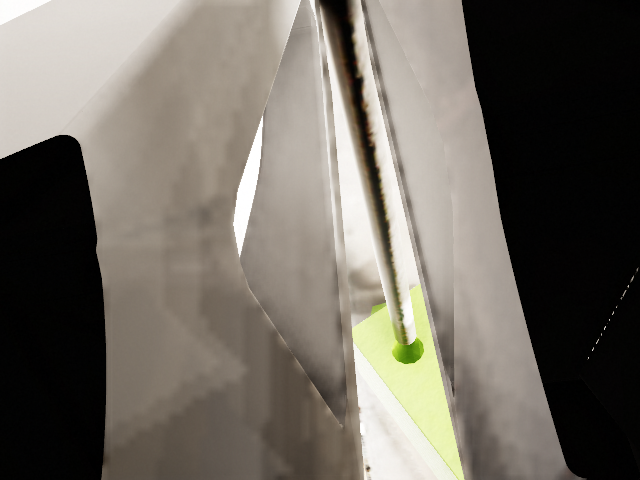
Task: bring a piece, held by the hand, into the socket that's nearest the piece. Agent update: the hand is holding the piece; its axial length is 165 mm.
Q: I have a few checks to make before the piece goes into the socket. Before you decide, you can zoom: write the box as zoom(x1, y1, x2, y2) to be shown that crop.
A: zoom(330, 270, 450, 390)
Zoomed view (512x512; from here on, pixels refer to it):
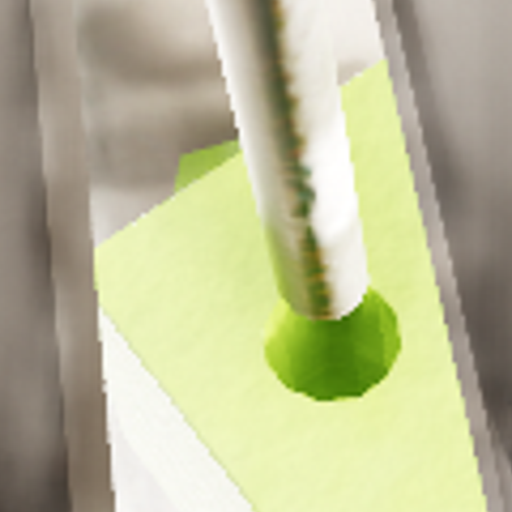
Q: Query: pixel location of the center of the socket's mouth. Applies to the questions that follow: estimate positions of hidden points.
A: [331, 338]
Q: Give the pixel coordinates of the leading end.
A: [322, 277]
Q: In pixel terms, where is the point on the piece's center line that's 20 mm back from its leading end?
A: [300, 166]
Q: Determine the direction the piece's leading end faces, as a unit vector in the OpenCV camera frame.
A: [0.20, 0.52, 0.83]
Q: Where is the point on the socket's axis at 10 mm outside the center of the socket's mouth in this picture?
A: [321, 275]
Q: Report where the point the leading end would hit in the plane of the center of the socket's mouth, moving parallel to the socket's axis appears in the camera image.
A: [325, 298]
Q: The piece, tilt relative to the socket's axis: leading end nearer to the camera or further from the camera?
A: further
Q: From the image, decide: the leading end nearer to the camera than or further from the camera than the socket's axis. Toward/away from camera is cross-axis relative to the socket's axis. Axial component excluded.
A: further
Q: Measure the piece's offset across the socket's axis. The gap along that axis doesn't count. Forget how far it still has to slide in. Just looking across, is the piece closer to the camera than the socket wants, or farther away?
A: farther away
